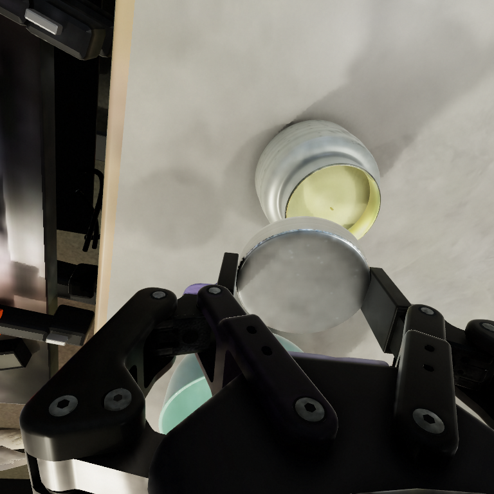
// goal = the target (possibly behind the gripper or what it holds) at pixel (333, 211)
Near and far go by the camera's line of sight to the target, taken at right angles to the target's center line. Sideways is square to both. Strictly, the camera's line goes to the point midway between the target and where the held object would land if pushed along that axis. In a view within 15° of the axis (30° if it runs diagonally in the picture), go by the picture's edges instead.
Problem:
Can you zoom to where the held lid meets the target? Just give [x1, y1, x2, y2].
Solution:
[170, 110, 470, 410]
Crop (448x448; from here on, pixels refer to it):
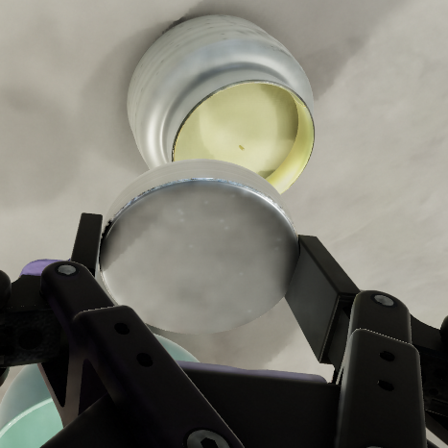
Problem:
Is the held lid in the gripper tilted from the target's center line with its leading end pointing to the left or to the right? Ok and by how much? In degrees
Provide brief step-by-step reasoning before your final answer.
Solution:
Leading end at (195,241)
10 mm back along its center line: (197,260)
If it were straight, that would be at (202,260)
The difference has a component of 4.7 px to the left
At about 3.1 px/mm, that's 4.7 / 3.1 = 1.5 mm
Its back end leans asin(1.5 / 10) = 9° that way, so its leading end points to the right
Answer: Right, 9°
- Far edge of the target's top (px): (268,203)
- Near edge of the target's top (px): (214,90)
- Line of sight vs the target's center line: 33°
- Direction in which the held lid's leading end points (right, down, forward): [0.07, -0.55, 0.83]
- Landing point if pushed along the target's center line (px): (170,178)
